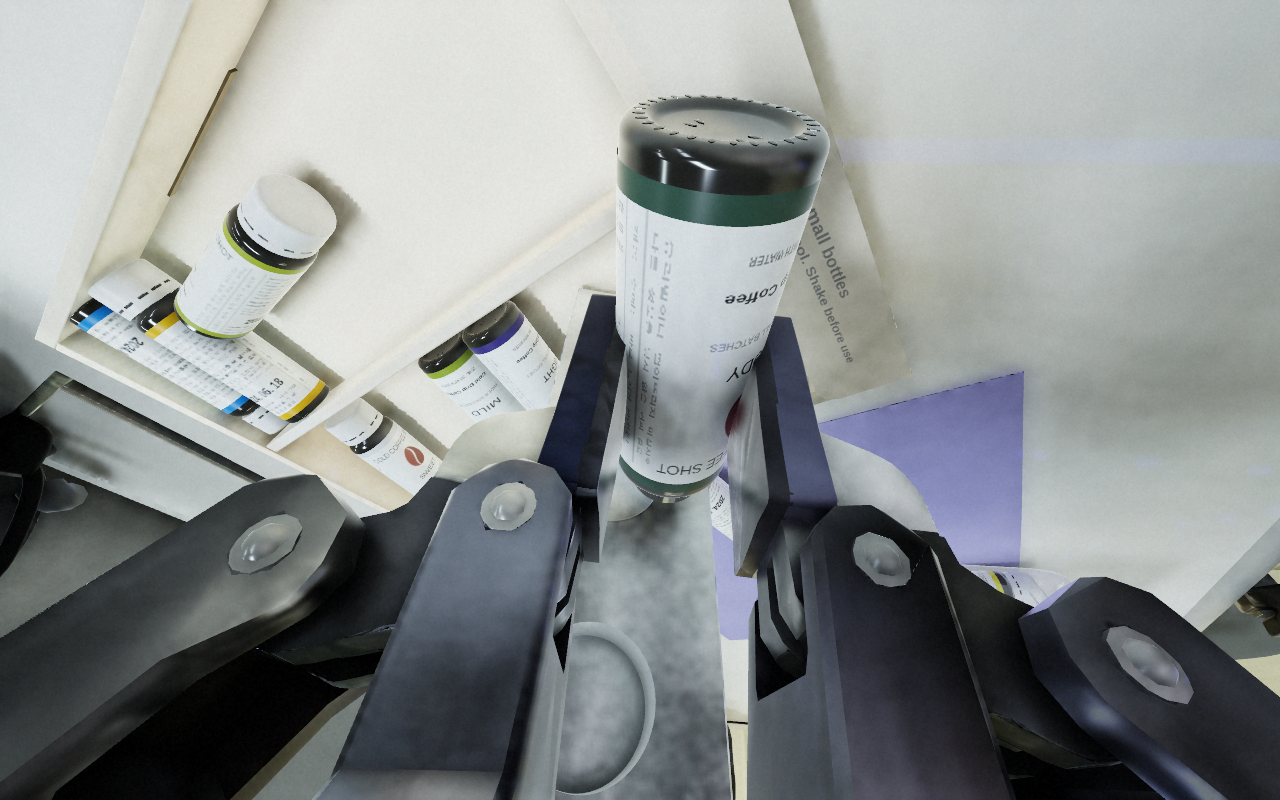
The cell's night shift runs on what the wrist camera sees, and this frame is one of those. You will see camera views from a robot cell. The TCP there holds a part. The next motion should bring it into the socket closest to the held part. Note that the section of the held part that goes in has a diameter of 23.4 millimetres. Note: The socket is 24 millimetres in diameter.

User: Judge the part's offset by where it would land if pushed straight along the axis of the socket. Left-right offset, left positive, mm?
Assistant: -12.3 mm
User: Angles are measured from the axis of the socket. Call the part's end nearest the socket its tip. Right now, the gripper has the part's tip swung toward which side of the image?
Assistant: Right
